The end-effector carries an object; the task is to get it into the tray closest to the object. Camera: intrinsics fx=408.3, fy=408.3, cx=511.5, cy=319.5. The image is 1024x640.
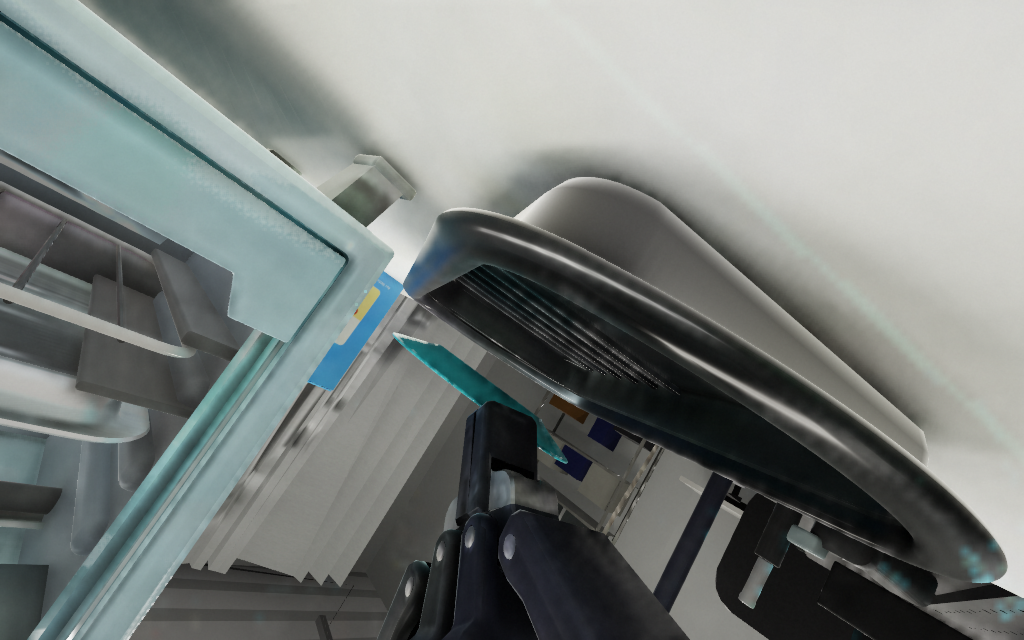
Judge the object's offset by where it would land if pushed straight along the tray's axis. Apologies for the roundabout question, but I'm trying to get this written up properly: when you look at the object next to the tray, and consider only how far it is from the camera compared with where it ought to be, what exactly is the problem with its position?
It's too far from the camera
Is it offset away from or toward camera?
Away
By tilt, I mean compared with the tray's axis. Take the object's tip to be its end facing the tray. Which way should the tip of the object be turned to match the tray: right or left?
Left
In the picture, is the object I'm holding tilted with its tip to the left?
No
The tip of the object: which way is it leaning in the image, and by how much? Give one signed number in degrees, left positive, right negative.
-5°
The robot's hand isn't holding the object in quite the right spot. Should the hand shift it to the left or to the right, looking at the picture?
It should shift it to the right.
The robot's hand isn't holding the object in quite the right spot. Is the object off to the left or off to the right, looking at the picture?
It's off to the left.
